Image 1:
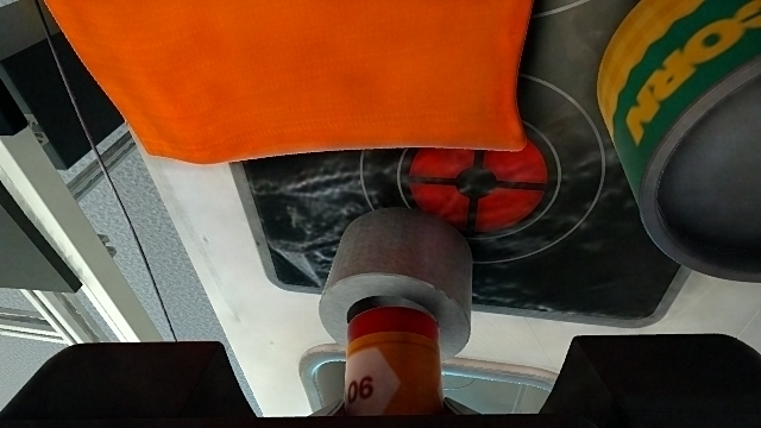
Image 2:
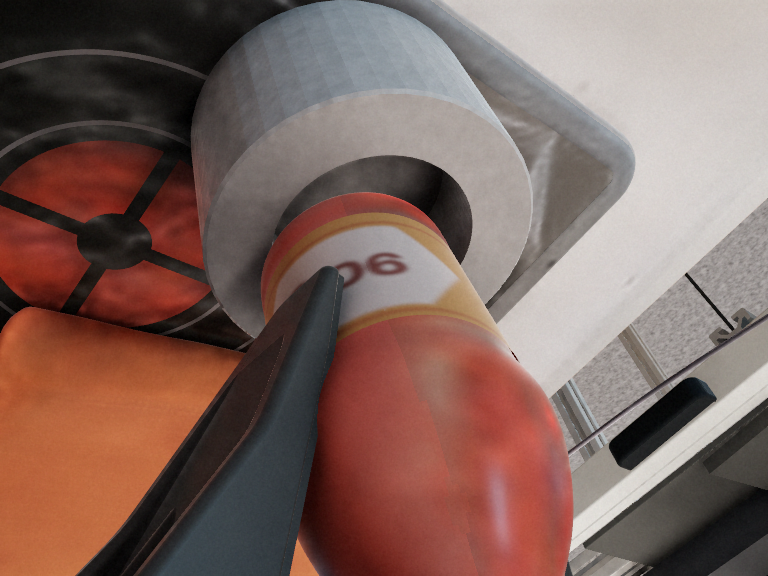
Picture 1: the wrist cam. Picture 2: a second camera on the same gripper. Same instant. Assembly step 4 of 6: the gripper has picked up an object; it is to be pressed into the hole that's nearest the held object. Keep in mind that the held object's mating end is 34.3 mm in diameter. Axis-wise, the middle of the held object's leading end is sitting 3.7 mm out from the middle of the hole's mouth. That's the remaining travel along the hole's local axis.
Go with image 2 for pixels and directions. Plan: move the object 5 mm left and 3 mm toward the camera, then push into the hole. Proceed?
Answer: No. That move goes the wrong way. Swing the object's rear end 13° away from the camera, pivoting on its leading end. Move the object 5 mm right and 3 mm toward the camera. Then slide it straight in.
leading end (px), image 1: [392, 325]
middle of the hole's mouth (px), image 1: [392, 325]
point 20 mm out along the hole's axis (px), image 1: [383, 372]
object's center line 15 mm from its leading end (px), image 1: [393, 364]
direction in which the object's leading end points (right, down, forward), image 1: [0.00, -0.76, 0.65]
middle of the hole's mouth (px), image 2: [374, 244]
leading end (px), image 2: [356, 277]
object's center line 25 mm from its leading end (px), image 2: [383, 353]
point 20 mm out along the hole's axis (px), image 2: [402, 319]
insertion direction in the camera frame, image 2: [-0.23, -0.64, 0.73]
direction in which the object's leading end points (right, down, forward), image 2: [-0.19, -0.47, 0.86]
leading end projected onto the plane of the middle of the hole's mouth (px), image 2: [352, 264]
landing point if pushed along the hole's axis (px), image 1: [394, 317]
